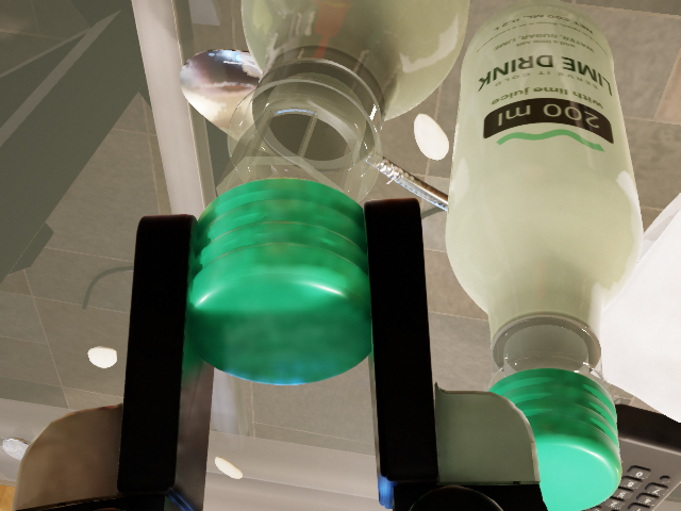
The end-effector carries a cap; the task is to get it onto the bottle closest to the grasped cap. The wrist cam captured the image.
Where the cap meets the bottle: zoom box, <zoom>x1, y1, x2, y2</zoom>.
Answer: <zoom>140, 20, 480, 360</zoom>
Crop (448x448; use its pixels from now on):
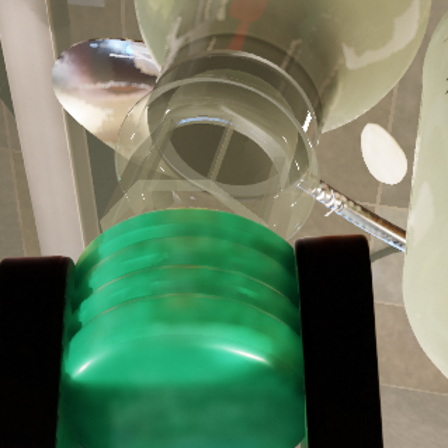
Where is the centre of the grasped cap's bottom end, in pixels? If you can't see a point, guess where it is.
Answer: [192, 290]
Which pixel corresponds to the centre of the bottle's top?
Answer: [187, 250]
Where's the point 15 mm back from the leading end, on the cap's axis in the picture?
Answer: [188, 403]
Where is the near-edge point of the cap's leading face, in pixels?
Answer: [225, 205]
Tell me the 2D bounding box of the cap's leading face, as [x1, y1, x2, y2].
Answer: [71, 201, 312, 363]
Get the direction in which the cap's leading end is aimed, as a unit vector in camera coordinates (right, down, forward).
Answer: [-0.02, -0.76, 0.65]
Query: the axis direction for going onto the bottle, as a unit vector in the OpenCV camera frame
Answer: [0.17, -0.66, 0.73]
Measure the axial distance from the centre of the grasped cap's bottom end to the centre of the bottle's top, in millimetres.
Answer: 6 mm
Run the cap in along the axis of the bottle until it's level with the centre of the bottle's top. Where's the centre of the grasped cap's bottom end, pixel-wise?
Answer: [205, 253]
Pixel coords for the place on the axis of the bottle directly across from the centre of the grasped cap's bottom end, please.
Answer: [174, 287]
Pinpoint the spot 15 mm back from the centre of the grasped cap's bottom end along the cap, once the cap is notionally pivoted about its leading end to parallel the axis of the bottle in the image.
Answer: [159, 389]
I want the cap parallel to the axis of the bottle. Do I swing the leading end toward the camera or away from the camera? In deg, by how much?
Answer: away, 4°
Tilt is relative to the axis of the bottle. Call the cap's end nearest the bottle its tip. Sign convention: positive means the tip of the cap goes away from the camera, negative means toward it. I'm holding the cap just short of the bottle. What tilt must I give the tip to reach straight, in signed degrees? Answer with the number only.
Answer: 4
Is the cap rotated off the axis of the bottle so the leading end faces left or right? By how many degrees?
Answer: left, 12°
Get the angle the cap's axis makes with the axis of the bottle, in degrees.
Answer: 13°
